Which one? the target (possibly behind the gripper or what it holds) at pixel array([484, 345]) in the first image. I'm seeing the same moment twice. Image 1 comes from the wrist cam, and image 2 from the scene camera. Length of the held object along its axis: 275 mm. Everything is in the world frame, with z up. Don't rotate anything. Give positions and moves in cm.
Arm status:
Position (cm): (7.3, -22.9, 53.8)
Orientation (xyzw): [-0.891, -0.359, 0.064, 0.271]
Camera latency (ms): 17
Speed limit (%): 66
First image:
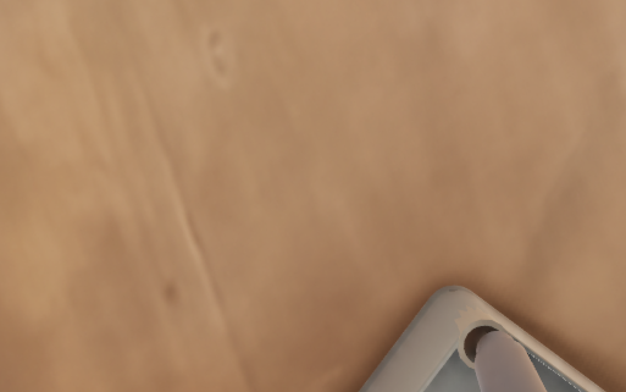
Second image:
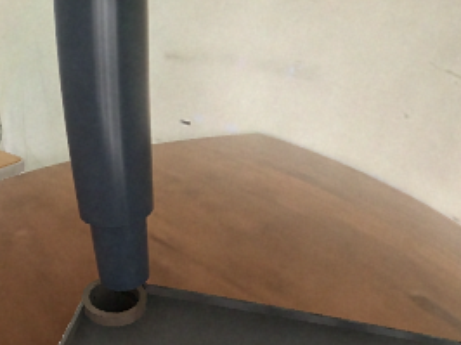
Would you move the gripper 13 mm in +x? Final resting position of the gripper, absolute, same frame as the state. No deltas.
(8.6, -22.9, 53.8)
